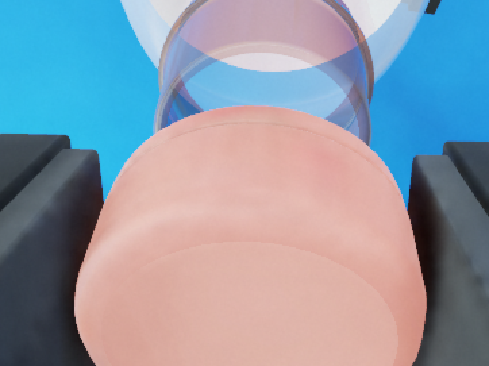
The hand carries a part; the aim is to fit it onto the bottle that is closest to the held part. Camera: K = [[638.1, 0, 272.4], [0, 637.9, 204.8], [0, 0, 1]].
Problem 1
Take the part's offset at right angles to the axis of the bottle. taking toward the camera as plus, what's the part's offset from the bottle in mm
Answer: -1.8 mm
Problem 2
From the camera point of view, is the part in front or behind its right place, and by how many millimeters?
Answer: Behind, 1.8 mm
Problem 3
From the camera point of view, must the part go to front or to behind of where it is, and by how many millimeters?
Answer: To front, 1.8 mm
